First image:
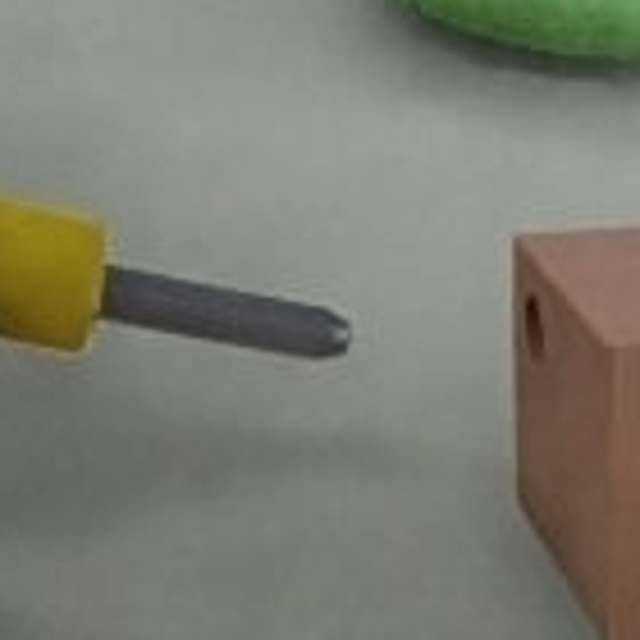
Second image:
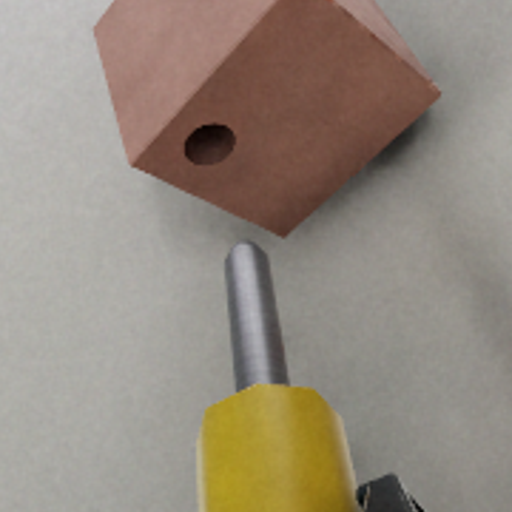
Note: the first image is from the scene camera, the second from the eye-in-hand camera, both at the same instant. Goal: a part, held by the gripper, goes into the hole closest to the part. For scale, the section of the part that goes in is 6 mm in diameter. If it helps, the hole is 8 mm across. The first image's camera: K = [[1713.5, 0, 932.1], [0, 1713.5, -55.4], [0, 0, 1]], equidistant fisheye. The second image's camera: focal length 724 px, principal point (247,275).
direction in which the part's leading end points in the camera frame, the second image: [-0.08, -0.66, 0.74]
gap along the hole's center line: 2.12 cm
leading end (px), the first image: (347,339)
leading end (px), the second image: (244,250)
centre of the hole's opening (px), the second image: (209,145)
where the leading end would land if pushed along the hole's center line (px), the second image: (206,146)
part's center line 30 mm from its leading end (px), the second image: (269,439)
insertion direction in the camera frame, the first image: [0.88, -0.01, 0.48]
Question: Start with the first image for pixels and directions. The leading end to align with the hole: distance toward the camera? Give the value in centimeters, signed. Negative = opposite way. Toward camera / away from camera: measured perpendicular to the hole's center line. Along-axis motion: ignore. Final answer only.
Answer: 0.03
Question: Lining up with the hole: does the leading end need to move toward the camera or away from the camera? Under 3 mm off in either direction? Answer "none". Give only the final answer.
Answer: none
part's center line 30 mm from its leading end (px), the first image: (78,286)
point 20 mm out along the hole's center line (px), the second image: (246,241)
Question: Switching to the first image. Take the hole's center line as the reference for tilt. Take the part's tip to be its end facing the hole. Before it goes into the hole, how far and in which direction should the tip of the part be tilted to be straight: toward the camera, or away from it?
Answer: 5° toward the camera
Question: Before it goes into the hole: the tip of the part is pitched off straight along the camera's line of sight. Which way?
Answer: Away from the lens
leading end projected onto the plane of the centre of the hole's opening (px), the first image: (532,324)
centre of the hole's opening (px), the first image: (534,328)
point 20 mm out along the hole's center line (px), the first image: (359,342)
